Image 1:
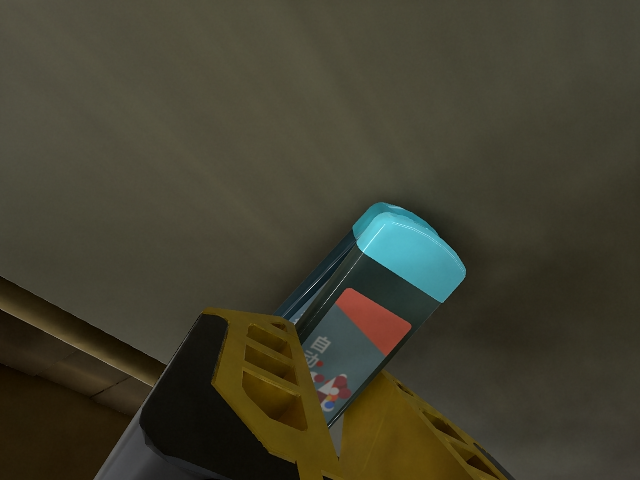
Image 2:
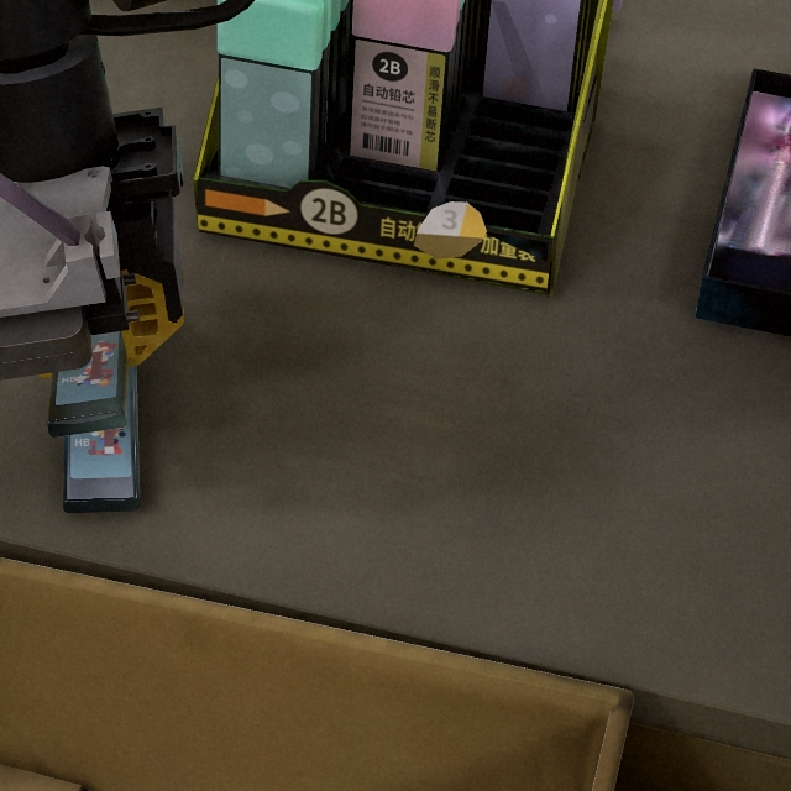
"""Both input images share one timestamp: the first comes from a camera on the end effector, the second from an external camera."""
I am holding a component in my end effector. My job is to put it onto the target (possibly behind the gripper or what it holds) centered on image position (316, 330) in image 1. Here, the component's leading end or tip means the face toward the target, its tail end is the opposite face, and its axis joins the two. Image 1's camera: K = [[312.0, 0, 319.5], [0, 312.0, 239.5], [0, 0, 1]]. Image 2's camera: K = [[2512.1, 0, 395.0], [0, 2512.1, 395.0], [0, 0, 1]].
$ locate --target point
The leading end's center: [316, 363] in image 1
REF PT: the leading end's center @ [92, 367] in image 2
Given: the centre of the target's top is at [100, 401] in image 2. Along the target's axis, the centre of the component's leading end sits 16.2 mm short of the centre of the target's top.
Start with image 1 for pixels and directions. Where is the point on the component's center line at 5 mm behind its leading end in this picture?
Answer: [317, 374]

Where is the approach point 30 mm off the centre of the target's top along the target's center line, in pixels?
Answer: [318, 412]

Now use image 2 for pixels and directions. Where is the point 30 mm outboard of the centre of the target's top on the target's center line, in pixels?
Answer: [98, 348]

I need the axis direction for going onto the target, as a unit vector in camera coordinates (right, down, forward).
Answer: [-0.05, 0.72, 0.69]

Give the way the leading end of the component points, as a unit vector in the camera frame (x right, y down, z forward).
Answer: [0.12, 0.87, 0.47]

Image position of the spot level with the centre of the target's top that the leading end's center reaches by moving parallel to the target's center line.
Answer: [94, 396]

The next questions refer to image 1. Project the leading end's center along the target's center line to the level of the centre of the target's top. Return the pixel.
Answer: [315, 324]

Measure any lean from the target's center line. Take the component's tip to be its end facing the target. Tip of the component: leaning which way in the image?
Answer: Left

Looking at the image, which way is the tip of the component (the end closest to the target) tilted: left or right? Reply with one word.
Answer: left

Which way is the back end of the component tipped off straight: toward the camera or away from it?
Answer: The back end is tipped toward the camera.

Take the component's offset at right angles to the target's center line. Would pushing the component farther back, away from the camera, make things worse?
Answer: No

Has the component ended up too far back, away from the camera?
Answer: No
